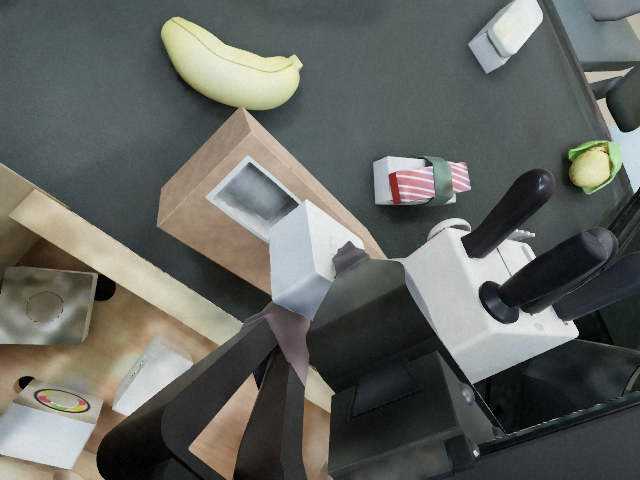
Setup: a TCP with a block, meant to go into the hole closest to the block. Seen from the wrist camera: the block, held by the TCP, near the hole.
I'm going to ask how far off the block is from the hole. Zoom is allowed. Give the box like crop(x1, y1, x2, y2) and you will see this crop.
crop(170, 30, 460, 320)
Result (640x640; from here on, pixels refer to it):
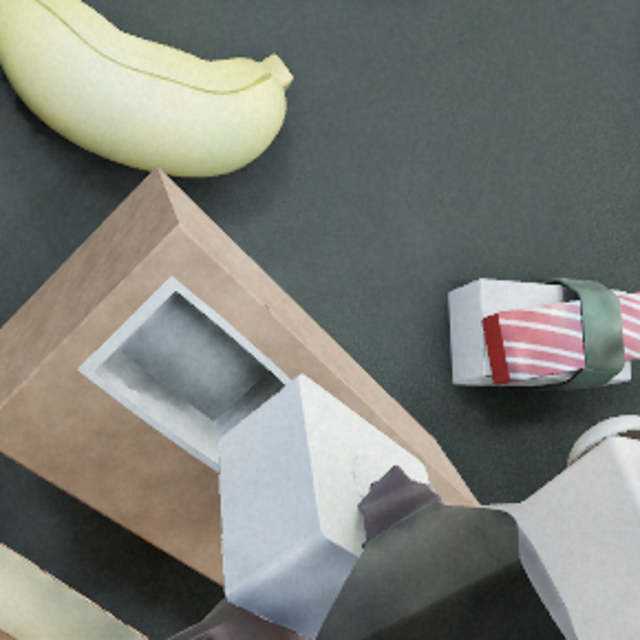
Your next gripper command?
Swing the block's back end 11° right and 8° closer to the camera, pivoting on its leading end. Turn it 4° clockwise, as seen from its back end. Move the block 18.4 mm left and 6.0 mm closer to the camera. Then slide it straight in.
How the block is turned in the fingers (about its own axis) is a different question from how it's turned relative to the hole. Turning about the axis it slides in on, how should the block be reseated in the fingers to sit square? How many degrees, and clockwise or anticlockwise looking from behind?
9 degrees clockwise
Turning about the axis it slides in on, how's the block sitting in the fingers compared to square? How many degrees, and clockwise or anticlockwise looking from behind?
9 degrees anticlockwise
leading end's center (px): (325, 450)
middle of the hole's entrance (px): (205, 388)
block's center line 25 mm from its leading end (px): (341, 551)
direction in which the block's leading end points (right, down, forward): [-0.12, -0.73, 0.68]
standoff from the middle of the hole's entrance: 28.3 mm
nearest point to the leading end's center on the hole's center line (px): (228, 462)
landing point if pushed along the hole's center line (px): (291, 379)
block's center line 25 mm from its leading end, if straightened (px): (364, 530)
